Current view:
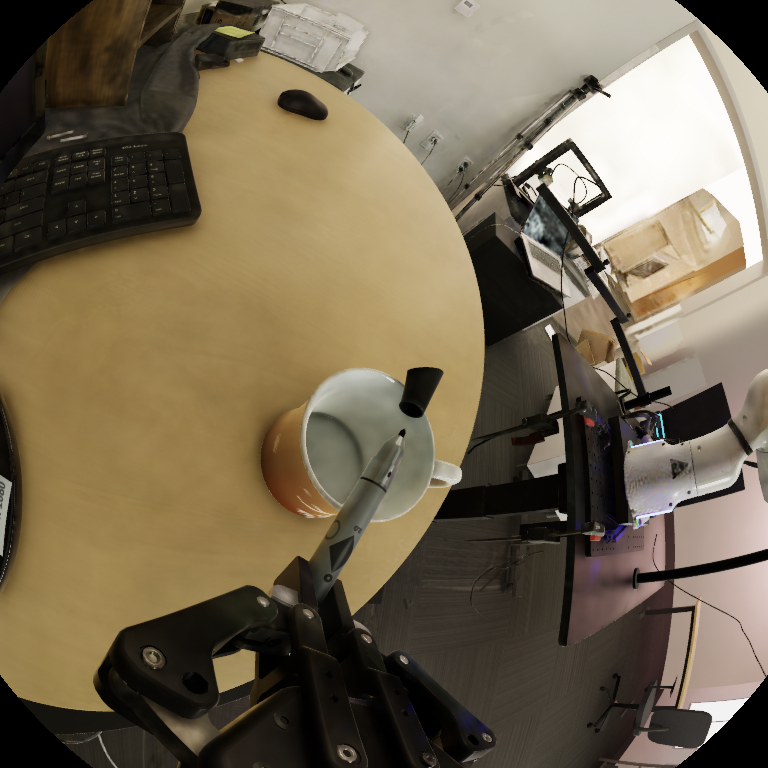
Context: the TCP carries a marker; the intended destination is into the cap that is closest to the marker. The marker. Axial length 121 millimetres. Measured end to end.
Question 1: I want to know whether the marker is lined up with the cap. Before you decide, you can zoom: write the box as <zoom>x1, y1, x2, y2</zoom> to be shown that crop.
<zoom>360, 350, 480, 470</zoom>
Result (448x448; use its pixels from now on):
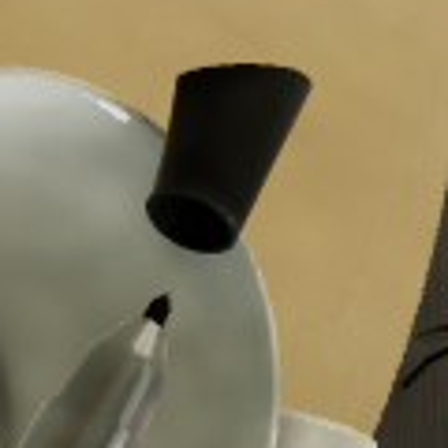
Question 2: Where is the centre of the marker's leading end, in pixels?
[169, 290]
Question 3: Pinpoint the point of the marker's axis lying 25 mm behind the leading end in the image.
[89, 433]
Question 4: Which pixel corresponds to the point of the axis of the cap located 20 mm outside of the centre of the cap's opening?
[142, 319]
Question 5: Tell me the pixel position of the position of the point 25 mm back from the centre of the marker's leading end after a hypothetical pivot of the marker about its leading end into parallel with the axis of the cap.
[98, 432]
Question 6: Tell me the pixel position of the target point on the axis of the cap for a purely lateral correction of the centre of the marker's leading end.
[139, 324]
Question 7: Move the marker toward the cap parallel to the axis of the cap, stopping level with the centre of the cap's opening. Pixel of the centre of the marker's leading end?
[221, 185]
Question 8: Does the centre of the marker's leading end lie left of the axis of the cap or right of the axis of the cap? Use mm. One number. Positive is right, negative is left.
+1.8
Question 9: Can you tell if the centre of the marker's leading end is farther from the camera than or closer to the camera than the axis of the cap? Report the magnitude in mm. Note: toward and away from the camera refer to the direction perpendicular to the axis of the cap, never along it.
Closer, 13.1 mm
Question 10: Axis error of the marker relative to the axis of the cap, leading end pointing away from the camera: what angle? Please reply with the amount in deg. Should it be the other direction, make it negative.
-5
